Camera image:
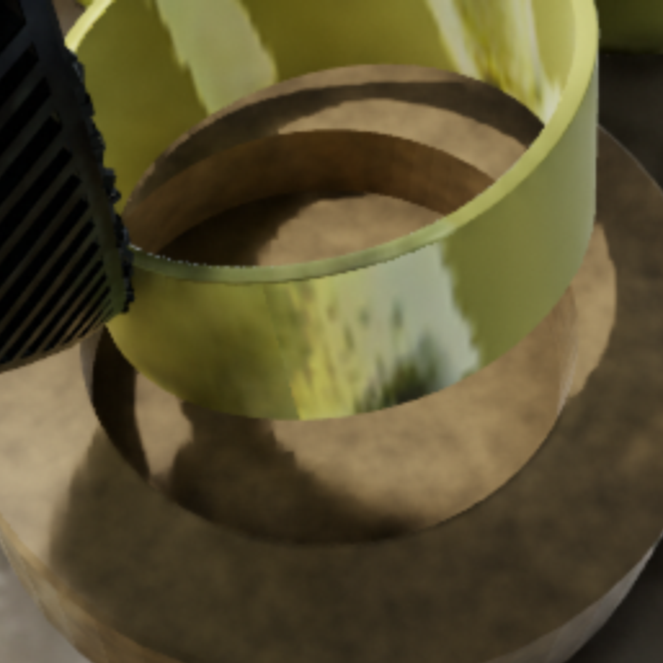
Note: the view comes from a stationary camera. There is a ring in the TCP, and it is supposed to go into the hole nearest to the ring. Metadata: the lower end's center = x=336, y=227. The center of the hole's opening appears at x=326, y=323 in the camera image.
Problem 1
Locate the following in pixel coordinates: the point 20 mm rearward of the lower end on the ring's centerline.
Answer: x=304, y=67
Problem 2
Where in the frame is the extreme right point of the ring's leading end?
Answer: x=596, y=200
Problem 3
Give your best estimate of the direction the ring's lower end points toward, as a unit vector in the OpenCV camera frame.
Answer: [0.23, 0.49, 0.84]
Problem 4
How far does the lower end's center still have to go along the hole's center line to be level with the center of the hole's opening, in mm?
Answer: 6.4 mm
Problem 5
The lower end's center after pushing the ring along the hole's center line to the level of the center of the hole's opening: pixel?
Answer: x=333, y=265
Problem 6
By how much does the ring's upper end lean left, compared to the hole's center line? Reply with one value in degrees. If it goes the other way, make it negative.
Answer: 11
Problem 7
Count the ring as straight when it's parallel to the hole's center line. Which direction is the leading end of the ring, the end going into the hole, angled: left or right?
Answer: right
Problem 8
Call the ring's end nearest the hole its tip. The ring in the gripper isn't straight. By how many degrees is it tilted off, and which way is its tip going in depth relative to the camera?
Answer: 7°, tip toward the camera
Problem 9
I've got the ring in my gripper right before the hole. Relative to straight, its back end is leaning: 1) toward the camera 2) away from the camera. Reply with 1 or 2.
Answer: 2
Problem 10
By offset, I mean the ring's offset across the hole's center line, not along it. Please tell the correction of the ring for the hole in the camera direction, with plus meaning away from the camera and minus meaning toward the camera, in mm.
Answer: -7.4 mm
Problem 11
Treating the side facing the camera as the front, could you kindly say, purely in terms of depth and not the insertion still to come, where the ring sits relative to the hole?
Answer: Behind it
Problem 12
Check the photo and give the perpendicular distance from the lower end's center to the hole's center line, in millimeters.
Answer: 7.5 mm
